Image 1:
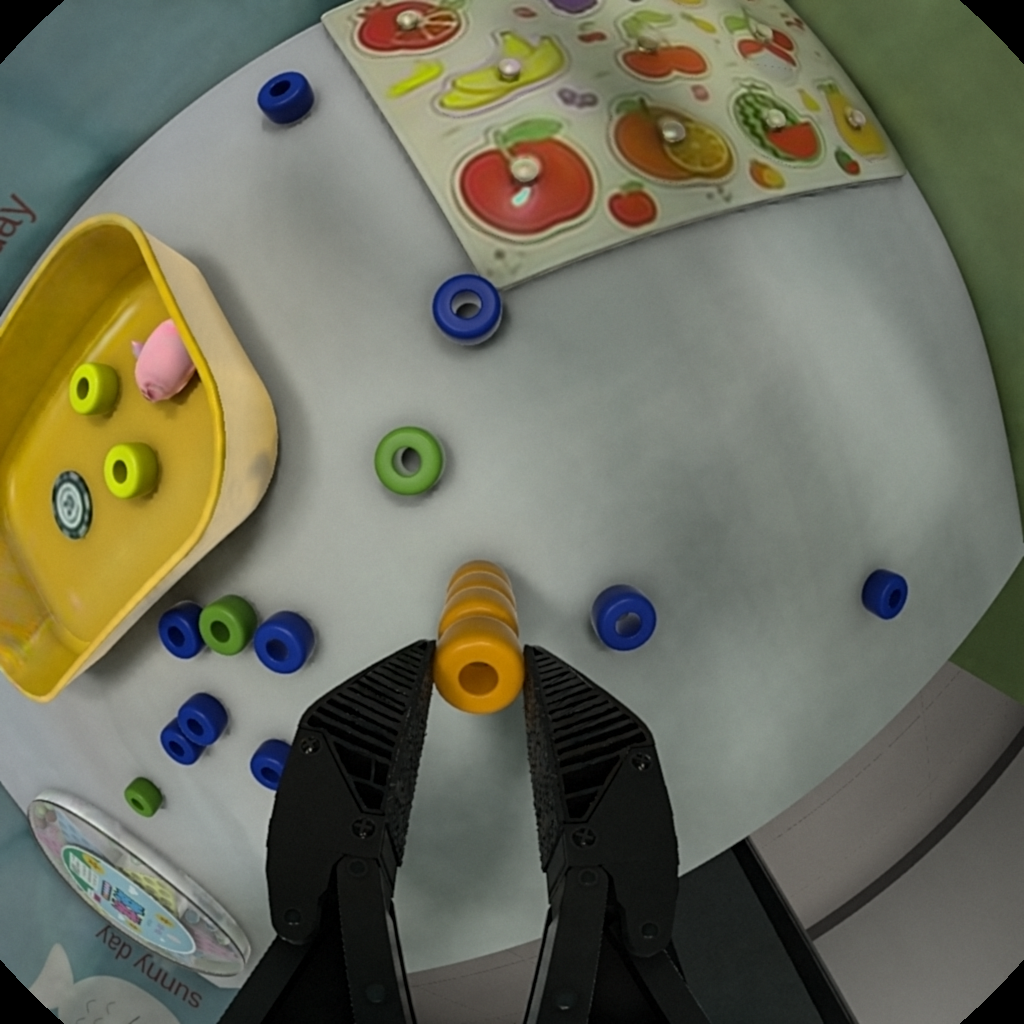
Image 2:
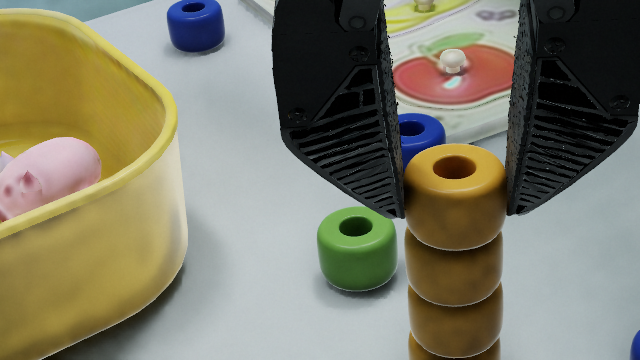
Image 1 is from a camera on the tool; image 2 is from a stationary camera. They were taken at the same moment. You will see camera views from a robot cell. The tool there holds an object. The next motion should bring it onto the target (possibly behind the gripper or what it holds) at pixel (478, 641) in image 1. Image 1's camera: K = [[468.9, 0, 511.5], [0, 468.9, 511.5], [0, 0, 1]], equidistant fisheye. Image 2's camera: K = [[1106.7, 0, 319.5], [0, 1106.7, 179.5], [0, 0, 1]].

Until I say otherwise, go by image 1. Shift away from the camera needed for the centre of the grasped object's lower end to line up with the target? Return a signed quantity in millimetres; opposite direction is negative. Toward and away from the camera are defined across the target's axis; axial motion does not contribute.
-2.5
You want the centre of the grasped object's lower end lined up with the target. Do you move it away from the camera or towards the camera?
towards
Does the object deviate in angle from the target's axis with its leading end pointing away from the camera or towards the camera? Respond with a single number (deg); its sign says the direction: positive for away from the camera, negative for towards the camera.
0
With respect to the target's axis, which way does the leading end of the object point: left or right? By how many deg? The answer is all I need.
0°
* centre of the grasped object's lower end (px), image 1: (479, 651)
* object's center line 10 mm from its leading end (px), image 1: (478, 665)
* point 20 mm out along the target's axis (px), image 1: (476, 670)
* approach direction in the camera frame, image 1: [-0.04, -0.17, 0.98]
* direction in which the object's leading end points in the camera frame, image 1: [-0.05, -0.16, 0.99]
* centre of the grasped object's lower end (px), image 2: (455, 224)
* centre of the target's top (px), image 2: (453, 226)
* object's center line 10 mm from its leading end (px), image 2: (455, 194)
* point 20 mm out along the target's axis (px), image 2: (451, 166)
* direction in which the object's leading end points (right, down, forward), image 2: [0.08, 0.83, 0.55]
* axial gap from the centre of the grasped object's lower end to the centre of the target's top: 2.4 mm
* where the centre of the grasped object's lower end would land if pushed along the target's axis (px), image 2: (455, 231)
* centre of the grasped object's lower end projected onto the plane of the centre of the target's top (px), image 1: (479, 648)
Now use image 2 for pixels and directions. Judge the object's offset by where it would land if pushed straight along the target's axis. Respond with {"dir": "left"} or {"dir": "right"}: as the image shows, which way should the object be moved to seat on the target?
{"dir": "left"}
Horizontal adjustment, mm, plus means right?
-0.7 mm
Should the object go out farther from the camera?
Yes
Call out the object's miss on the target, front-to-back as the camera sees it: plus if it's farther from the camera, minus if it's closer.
-2.5 mm
